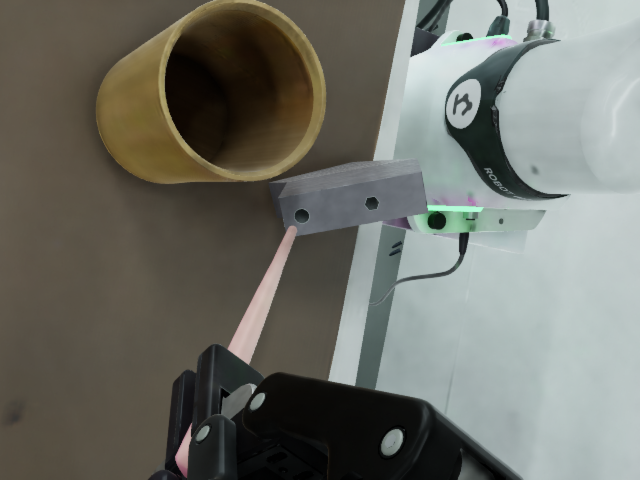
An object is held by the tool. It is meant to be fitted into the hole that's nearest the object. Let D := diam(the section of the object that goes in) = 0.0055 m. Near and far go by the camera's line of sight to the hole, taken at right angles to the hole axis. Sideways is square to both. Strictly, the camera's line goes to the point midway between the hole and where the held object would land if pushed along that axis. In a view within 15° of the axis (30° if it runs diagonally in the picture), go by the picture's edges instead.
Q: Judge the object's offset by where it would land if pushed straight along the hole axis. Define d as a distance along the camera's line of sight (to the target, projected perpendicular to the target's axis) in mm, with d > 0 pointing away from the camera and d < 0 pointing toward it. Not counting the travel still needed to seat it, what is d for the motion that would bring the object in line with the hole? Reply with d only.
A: -2.6
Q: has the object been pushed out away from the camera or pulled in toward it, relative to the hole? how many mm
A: pushed out away from the camera, 2.6 mm
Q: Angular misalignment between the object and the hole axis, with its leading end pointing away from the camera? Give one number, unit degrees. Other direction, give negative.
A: +0.9
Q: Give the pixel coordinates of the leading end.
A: [292, 229]
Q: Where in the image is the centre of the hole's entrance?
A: [301, 216]
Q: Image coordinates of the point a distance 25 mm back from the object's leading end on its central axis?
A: [287, 242]
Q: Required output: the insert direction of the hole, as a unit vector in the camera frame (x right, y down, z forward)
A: [0.07, -0.28, 0.96]
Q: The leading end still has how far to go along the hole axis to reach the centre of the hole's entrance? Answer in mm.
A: 22.9 mm
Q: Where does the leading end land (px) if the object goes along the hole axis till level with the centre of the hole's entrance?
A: [297, 219]
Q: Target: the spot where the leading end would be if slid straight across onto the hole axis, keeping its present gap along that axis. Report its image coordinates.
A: [297, 226]
